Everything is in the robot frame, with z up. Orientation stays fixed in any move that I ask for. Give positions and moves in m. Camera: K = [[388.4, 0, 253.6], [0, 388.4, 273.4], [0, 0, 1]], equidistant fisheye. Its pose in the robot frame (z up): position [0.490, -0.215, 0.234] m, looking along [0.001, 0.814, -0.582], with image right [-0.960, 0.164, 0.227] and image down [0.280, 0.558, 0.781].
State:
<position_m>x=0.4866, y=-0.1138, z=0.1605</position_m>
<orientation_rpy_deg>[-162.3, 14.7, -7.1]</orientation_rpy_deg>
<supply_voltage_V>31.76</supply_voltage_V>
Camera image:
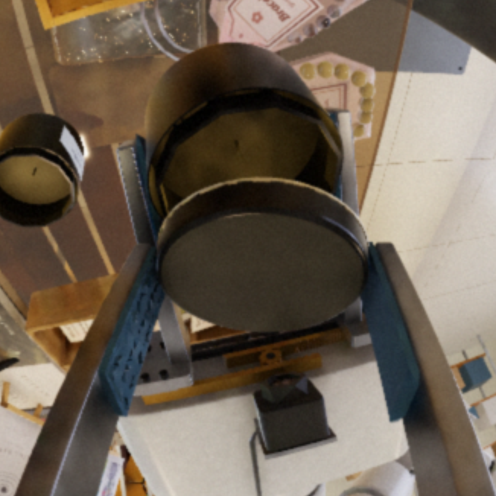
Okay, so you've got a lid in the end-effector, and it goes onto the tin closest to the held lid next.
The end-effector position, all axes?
x=0.4866, y=-0.1138, z=0.1605
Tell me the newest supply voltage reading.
31.76 V
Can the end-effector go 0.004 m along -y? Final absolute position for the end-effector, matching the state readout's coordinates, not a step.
x=0.4866, y=-0.1178, z=0.1605
